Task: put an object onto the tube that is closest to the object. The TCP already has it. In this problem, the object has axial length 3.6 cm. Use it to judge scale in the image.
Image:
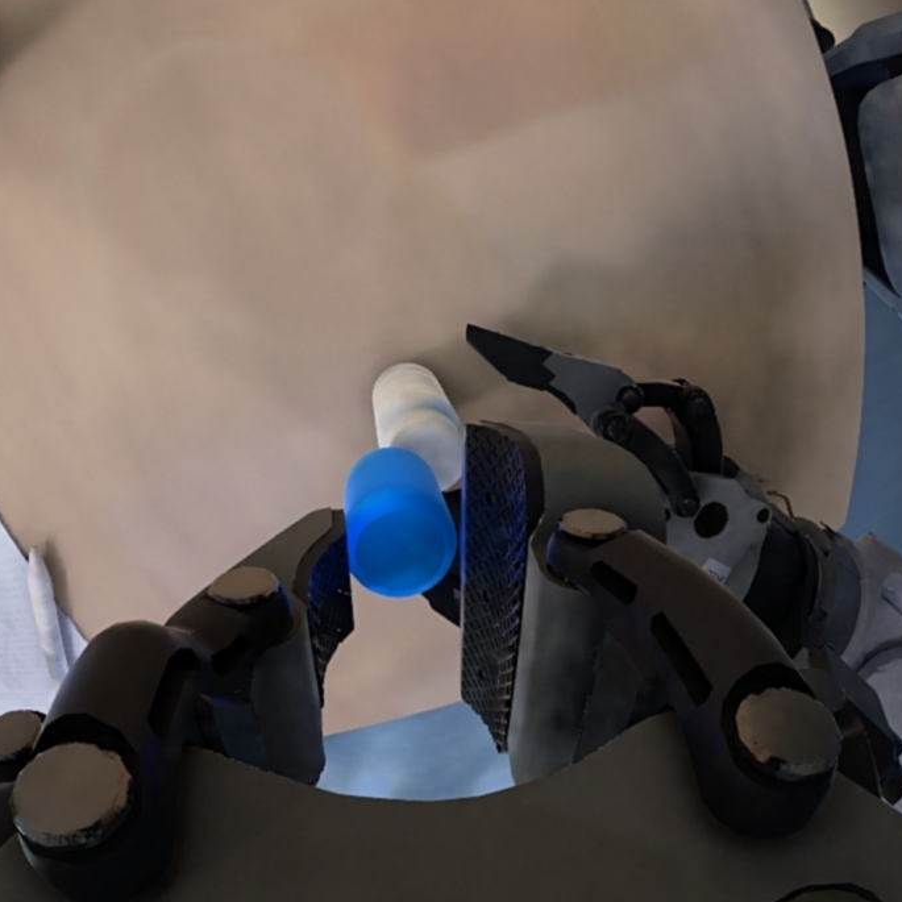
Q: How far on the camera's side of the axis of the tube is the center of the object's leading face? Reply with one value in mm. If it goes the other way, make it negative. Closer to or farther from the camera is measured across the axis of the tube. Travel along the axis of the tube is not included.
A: -3.5
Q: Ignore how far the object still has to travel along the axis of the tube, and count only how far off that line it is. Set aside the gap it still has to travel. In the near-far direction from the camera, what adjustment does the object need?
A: Move it nearer the camera.
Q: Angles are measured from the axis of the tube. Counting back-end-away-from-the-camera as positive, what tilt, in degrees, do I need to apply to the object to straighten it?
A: 8.4 degrees
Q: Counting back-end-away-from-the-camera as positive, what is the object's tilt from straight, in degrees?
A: -8.4 degrees
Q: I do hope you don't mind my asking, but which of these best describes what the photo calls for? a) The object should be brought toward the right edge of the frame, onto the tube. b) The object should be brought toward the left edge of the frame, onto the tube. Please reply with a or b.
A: a
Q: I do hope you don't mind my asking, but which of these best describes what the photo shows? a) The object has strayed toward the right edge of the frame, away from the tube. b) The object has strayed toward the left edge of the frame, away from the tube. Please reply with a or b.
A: b
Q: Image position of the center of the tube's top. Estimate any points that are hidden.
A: (428, 461)
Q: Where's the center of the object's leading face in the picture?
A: (391, 491)
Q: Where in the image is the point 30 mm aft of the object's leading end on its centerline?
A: (398, 539)
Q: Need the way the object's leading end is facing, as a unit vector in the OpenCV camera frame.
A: [-0.05, -0.32, 0.95]
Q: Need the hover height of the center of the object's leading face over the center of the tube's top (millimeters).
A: 5.1 mm
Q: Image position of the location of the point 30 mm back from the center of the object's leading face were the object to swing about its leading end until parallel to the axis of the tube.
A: (401, 557)
